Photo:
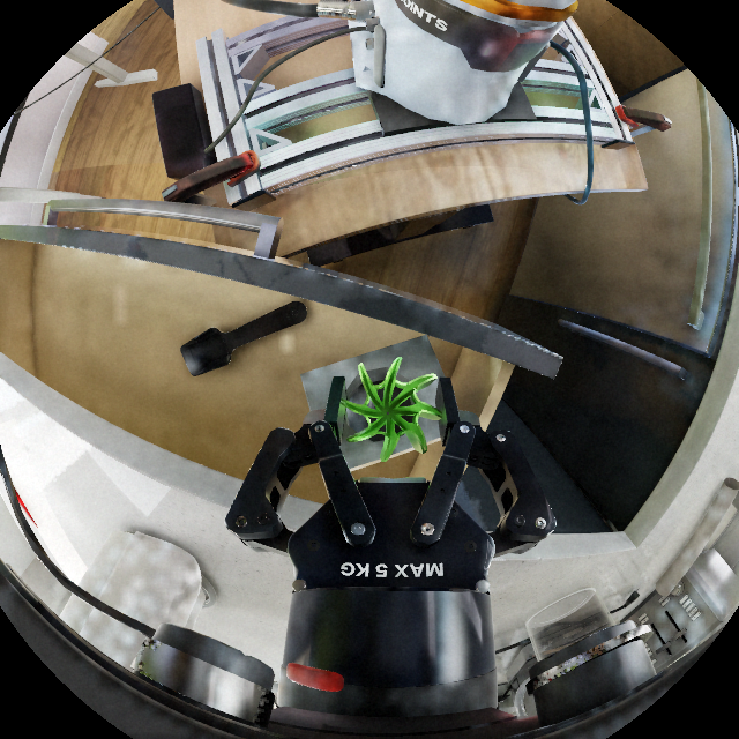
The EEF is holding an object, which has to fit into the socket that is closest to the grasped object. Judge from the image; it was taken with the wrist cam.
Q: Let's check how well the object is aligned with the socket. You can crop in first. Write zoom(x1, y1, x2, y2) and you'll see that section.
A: zoom(300, 320, 470, 490)
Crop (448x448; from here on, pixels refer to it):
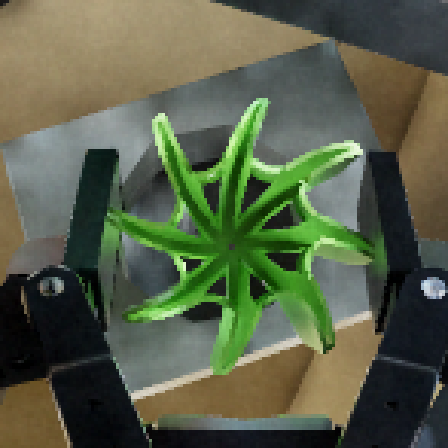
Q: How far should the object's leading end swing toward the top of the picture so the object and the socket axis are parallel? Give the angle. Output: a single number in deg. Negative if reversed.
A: -9
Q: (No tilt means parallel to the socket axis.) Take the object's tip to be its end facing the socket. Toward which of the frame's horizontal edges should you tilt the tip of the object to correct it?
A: Toward the bottom edge
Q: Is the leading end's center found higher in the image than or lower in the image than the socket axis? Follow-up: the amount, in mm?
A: lower, 11.3 mm
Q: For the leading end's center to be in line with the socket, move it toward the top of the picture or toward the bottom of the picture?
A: up
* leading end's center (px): (231, 247)
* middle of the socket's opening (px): (212, 220)
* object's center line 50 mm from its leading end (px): (244, 233)
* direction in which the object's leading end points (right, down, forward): [0.01, 0.20, 0.98]
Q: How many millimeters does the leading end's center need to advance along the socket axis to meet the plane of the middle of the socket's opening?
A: Can't tell exactly when looking along the axis: probably 0 to 19 mm. A side view would settle it.
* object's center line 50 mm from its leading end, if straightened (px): (240, 196)
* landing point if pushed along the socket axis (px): (229, 258)
